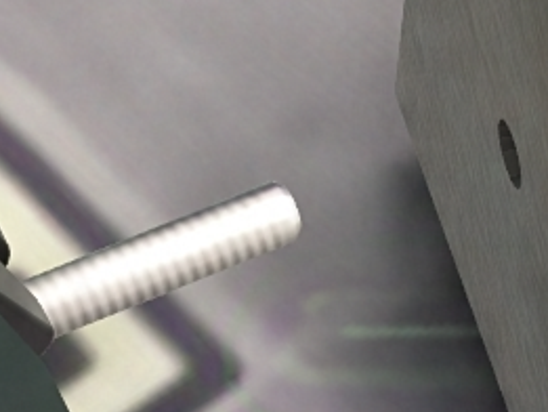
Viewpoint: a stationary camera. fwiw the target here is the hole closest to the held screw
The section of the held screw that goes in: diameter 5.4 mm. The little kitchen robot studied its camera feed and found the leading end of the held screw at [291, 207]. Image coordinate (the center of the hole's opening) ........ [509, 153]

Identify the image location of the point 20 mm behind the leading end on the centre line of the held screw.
[73, 295]
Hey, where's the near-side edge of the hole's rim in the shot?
[517, 152]
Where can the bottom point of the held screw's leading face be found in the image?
[303, 238]
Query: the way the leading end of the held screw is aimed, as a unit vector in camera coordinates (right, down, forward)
[0.91, -0.37, 0.17]
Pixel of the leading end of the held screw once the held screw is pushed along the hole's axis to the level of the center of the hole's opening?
[500, 155]
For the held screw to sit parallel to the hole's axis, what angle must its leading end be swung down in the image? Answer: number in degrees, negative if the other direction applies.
+8
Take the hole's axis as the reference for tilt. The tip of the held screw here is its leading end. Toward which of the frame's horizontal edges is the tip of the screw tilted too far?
Toward the top edge
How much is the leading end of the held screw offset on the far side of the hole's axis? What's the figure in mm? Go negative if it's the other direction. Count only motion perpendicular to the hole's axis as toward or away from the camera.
+3.6
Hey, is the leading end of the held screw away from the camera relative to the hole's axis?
yes
